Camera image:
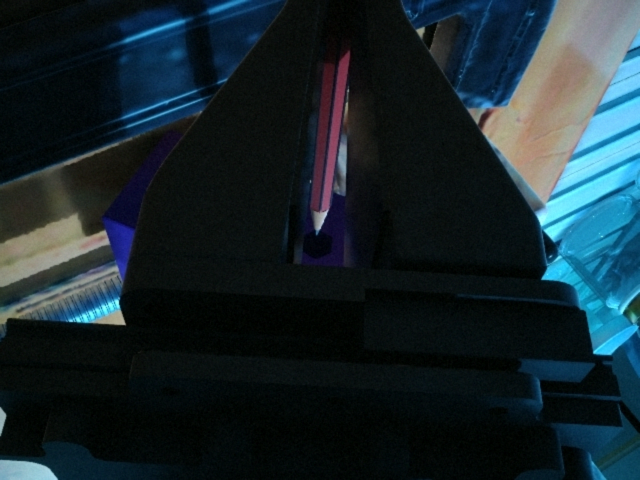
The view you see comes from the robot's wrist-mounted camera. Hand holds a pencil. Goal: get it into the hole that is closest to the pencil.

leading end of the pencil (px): (316, 234)
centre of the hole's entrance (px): (316, 244)
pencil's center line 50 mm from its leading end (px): (326, 145)
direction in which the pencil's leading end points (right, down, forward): [-0.06, 0.45, 0.89]
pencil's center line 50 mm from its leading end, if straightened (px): (325, 127)
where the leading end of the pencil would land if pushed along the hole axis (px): (315, 246)
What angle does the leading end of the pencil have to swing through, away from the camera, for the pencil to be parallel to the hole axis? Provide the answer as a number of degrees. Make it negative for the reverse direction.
-7
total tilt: 7 deg
